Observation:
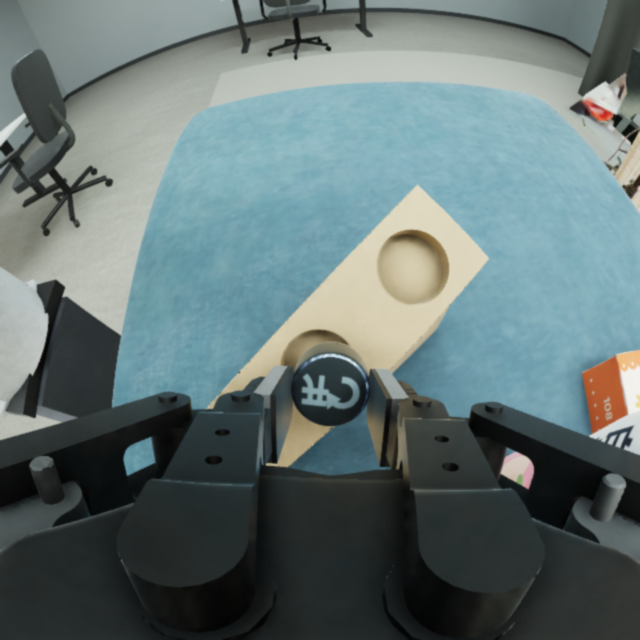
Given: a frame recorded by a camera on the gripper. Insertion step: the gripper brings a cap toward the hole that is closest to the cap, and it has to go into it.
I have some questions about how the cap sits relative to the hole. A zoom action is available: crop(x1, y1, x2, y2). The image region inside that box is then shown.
crop(270, 270, 450, 450)
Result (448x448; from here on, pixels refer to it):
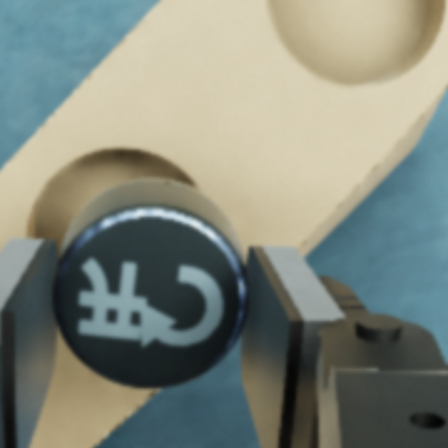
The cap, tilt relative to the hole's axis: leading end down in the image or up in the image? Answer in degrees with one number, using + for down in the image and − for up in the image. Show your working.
Leading end at (151, 266)
10 mm back along its center line: (151, 284)
If it were straight, that would be at (151, 281)
The difference has a component of 3.1 px down in the image
At about 6.16 px/mm, that's 3.1 / 6.16 = 0.5 mm
Its tail end leans asin(0.5 / 10) = 3° that way, so its leading end points up in the image
So: -3
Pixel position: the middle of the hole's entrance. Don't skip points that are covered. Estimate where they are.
(120, 242)
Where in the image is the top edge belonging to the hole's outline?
(120, 147)
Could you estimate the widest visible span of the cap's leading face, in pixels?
182
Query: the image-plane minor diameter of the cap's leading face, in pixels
172
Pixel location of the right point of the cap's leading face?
(242, 266)
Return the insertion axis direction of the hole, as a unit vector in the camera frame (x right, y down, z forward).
[0.03, -0.06, 1.00]
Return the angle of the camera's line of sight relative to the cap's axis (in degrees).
17
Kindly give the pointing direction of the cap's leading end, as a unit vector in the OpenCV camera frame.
[0.04, -0.11, 0.99]
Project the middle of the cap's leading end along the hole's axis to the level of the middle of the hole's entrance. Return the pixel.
(150, 244)
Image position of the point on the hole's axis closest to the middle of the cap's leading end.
(117, 265)
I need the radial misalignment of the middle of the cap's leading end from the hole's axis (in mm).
5.7
